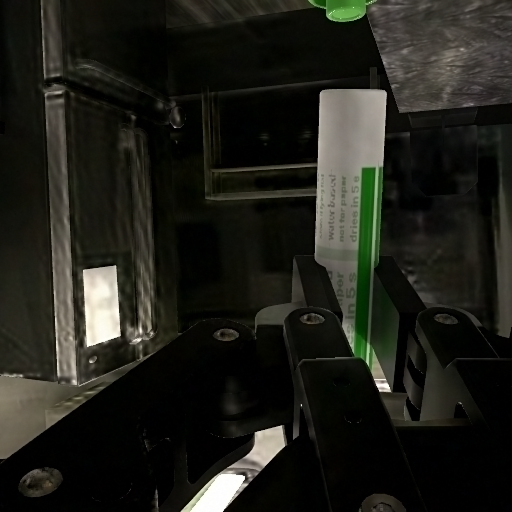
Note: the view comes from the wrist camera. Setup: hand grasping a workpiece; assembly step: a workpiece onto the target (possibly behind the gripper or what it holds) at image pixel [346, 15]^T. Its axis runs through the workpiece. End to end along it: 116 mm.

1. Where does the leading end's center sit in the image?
[353, 90]

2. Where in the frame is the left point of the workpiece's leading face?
[320, 90]

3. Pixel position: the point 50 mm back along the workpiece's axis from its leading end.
[345, 278]

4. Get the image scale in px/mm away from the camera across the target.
1.4

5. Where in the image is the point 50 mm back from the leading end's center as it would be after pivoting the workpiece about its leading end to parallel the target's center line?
[358, 284]

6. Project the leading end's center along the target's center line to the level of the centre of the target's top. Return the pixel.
[351, 23]

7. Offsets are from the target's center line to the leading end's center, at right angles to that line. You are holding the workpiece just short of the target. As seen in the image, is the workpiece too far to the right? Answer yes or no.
Yes

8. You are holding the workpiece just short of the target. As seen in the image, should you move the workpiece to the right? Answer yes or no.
No

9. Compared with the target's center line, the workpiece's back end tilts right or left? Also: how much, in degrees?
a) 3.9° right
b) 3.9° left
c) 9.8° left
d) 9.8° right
b

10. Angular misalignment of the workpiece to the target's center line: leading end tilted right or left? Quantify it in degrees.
right, 3.9°

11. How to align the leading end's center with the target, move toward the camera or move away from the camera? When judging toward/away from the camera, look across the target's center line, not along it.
toward

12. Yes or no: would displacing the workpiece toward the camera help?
Yes

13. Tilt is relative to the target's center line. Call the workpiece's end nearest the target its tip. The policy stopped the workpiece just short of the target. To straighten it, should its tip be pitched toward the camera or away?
Its tip should be pitched away from the camera.
